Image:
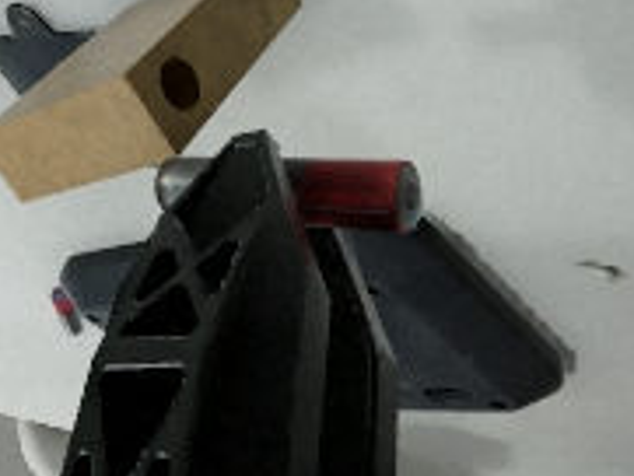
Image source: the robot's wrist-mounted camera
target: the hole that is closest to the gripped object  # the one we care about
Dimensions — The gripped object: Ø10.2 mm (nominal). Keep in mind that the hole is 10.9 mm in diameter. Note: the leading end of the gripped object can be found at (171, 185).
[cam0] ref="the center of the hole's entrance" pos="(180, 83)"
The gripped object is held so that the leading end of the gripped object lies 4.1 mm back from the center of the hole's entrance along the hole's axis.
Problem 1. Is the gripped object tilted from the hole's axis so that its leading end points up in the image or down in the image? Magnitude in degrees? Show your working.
Leading end at (171, 185)
30 mm back along its center line: (325, 192)
If it were straight, that would be at (310, 149)
The difference has a component of 46.5 px down in the image
At about 6.76 px/mm, that's 46.5 / 6.76 = 6.9 mm
Its tail end leans asin(6.9 / 30) = 13° that way, so its leading end points up in the image
Final answer: Up, 13°
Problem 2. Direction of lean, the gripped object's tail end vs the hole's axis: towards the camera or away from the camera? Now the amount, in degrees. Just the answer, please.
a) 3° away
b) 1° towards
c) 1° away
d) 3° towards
a
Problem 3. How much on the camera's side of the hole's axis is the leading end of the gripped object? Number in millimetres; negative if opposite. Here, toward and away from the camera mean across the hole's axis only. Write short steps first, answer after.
Leading end at (171, 185), hole at (180, 83)
Gap along the axis ≈ 4.1 mm
Pushed straight in, it lands at (155, 189)
Its miss has a component of 55.9 px towards the camera
Scale that way ≈ 3.74 px/mm
Offset = 55.9 / 3.74 = 14.9 mm
Final answer: 14.9
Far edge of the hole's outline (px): (198, 79)
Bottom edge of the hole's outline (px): (188, 110)
